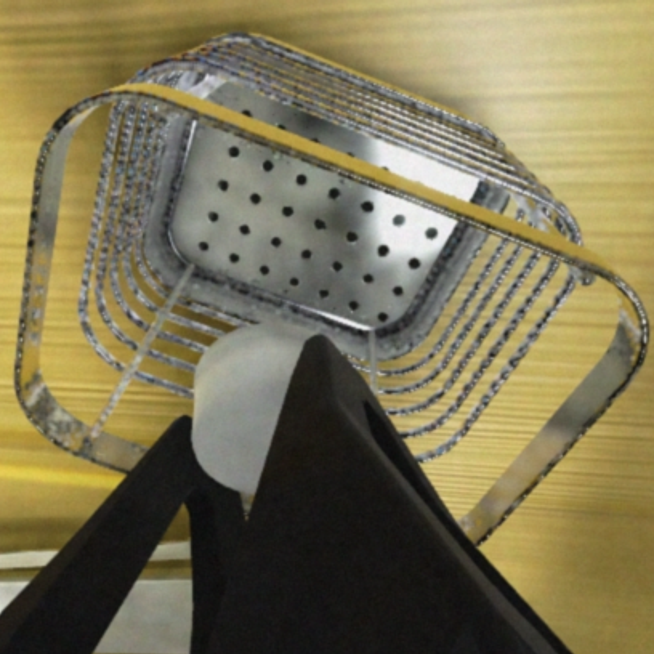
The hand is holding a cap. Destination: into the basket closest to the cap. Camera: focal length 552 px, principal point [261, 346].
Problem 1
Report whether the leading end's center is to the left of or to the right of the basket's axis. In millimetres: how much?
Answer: left, 4.4 mm

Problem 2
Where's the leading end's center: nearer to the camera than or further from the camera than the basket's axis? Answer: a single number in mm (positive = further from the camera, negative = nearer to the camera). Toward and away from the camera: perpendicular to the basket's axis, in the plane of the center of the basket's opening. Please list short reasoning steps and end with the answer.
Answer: Leading end at [270, 383], basket at [306, 300]
Gap along the axis ≈ 19.6 mm
Pushed straight in, it lands at [280, 334]
Its miss has a component of 37.5 px further from the camera
Scale that way ≈ 3.75 px/mm
Offset = 37.5 / 3.75 = 10.0 mm
Final answer: 10.0

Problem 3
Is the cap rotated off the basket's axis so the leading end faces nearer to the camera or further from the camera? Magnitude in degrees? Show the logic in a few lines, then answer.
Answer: Leading end at [270, 383]
10 mm back along its center line: [272, 417]
If it were straight, that would be at [264, 413]
The difference has a component of 2.7 px further from the camera
At about 4.0 px/mm, that's 2.7 / 4.0 = 0.7 mm
Its back end leans asin(0.7 / 10) = 4° that way, so its leading end points nearer to the camera
Final answer: nearer, 4 deg

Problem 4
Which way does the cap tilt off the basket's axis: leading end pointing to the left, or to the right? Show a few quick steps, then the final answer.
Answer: Leading end at [270, 383]
10 mm back along its center line: [272, 417]
If it were straight, that would be at [264, 413]
The difference has a component of 8.3 px to the right
At about 5.2 px/mm, that's 8.3 / 5.2 = 1.6 mm
Its back end leans asin(1.6 / 10) = 9° that way, so its leading end points to the left
Final answer: left
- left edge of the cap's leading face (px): [194, 377]
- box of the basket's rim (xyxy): [76, 42, 610, 477]
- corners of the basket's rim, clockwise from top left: [129, 42], [610, 229], [426, 477], [76, 354]
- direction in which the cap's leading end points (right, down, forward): [-0.01, -0.61, 0.79]
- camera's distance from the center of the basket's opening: 12.6 cm
